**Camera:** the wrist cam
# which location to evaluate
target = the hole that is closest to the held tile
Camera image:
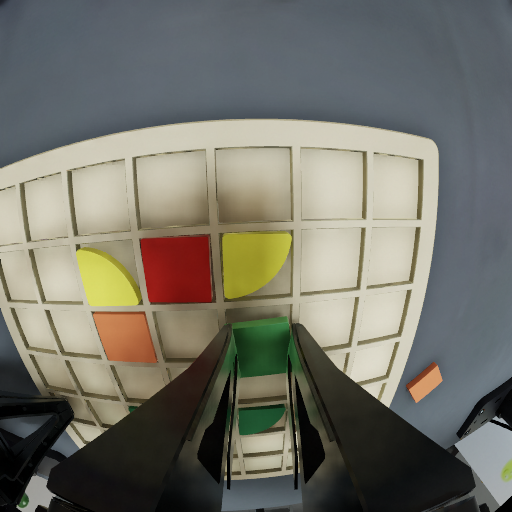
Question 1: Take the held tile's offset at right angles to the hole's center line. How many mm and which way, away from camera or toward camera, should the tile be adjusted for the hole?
3.2 mm toward the camera.
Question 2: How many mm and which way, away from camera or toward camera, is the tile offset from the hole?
3.2 mm away from the camera.
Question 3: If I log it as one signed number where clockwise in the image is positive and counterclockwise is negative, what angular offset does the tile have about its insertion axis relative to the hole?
-7°
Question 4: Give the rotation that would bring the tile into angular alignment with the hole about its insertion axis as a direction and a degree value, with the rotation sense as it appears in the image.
clockwise 7 deg
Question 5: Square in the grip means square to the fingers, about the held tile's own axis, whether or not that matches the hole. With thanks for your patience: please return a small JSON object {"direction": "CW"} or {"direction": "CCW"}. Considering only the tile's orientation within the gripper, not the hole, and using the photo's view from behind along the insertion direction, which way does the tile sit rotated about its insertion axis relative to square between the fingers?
{"direction": "CCW"}
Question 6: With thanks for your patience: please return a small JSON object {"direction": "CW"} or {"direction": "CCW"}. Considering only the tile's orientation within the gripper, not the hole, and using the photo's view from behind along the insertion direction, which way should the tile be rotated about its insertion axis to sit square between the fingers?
{"direction": "CW"}
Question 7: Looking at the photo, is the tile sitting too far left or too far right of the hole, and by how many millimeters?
Too far left, 0.8 mm
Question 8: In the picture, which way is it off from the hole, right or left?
left
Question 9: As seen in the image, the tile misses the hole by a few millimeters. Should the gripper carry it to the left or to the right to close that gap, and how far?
To the right, 0.8 mm
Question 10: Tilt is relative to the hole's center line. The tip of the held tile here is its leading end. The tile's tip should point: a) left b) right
a
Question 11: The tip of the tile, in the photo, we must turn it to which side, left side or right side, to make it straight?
left
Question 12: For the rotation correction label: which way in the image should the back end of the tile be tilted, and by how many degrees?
Right, 6°
